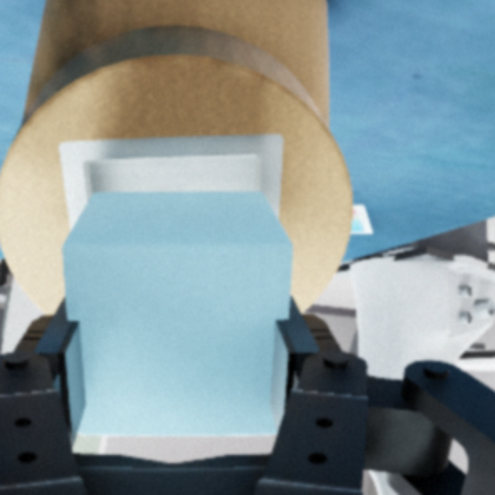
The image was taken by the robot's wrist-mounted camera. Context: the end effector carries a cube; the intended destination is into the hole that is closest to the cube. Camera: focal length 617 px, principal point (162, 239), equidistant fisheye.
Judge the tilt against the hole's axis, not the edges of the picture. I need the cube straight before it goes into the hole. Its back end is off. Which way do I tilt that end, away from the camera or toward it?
Away from the camera.
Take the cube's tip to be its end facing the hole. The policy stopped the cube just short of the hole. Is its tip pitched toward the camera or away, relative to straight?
Its tip is pitched away from the camera.
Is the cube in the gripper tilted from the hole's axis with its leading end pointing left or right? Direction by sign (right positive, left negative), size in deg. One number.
0.7
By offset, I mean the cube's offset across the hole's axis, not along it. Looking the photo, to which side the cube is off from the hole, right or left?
Right
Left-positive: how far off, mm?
-0.8 mm
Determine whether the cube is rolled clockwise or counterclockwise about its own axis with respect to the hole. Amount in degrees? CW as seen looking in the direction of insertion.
Clockwise, 1.5°
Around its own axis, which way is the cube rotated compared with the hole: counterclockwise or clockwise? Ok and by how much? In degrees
Clockwise, 1.5°
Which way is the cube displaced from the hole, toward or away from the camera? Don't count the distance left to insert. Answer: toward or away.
away
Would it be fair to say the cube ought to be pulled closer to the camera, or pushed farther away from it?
pulled
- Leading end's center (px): (178, 271)
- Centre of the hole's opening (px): (174, 232)
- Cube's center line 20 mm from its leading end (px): (178, 297)
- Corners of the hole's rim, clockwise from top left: (82, 160), (261, 154), (254, 294), (99, 299)
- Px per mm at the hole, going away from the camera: 2.8
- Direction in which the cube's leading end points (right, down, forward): [0.03, -0.30, 0.95]
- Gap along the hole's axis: 8.1 mm
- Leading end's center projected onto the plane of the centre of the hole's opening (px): (177, 256)
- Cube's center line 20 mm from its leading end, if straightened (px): (179, 315)
